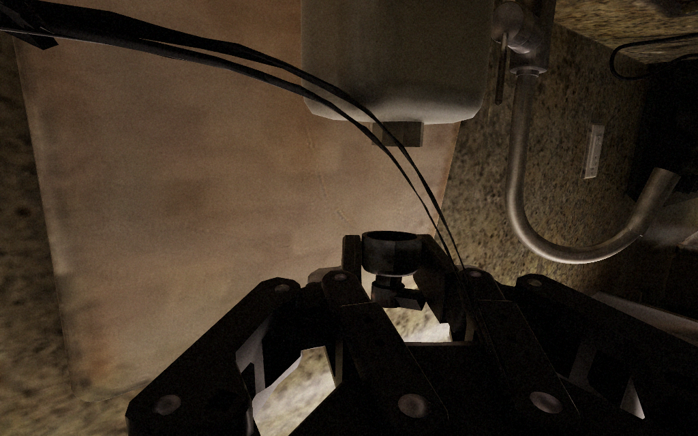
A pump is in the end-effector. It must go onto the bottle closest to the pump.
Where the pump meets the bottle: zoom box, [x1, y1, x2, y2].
[230, 70, 510, 350]
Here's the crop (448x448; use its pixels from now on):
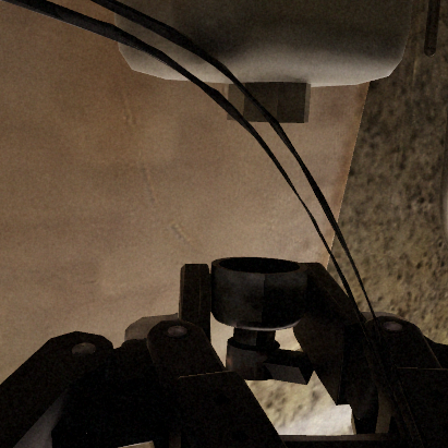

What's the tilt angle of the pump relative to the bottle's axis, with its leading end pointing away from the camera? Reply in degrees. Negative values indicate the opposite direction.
+3

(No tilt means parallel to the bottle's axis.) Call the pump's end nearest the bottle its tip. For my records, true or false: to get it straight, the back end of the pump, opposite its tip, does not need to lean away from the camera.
False
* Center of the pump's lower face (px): [259, 262]
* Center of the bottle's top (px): [267, 121]
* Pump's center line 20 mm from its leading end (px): [253, 335]
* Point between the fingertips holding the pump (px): [250, 292]
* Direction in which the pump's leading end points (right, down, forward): [0.05, -0.98, -0.17]
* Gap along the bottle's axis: 37.0 mm
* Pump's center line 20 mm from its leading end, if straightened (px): [255, 334]
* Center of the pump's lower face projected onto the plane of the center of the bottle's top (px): [267, 120]
